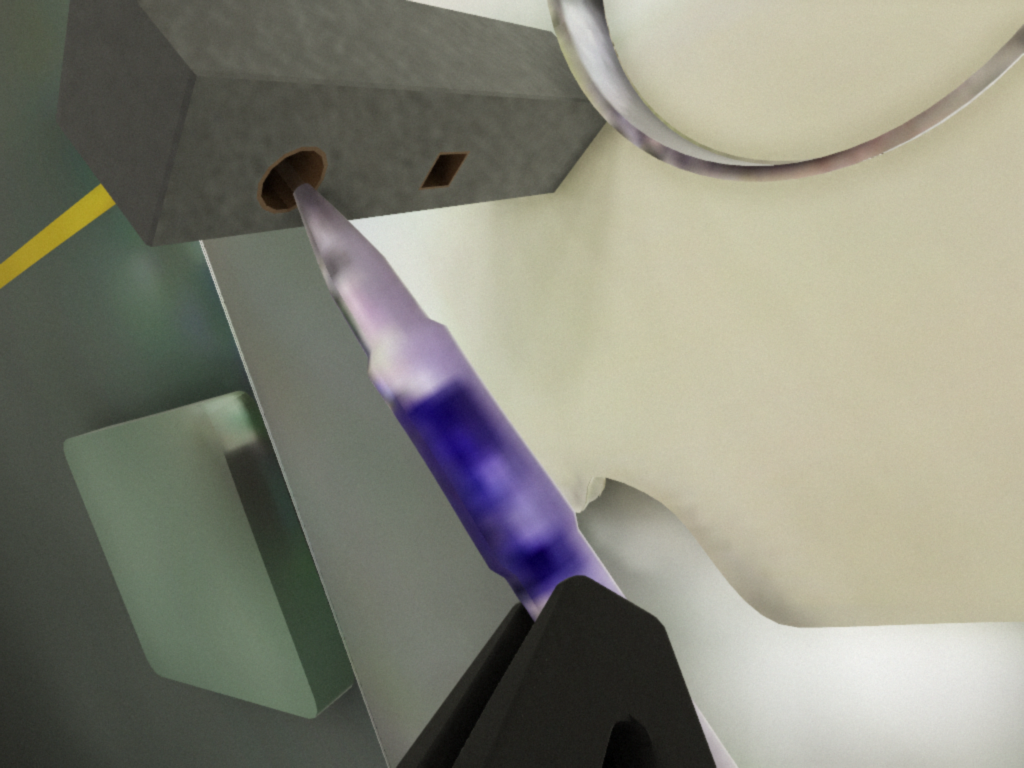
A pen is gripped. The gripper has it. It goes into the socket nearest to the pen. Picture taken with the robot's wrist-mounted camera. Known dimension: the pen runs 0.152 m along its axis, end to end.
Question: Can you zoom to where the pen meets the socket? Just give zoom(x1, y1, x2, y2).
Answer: zoom(150, 70, 420, 340)
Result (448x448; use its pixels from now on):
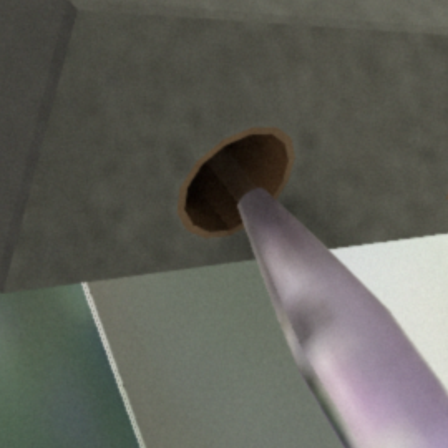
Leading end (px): (251, 199)
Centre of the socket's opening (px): (240, 184)
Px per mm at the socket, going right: 12.4
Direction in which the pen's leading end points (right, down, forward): [-0.56, -0.82, 0.11]
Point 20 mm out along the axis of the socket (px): (386, 365)
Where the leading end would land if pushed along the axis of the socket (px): (238, 183)
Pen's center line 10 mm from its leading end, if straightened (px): (324, 289)
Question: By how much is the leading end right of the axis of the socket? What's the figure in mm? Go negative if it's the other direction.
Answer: -0.1
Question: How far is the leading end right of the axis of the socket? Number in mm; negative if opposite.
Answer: -0.1
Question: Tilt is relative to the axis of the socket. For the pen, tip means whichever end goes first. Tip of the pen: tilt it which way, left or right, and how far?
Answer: 5° to the left
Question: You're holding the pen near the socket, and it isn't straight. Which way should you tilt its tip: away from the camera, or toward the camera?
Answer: away
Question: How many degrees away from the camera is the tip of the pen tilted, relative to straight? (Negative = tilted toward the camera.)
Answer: -5°
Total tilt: 7°
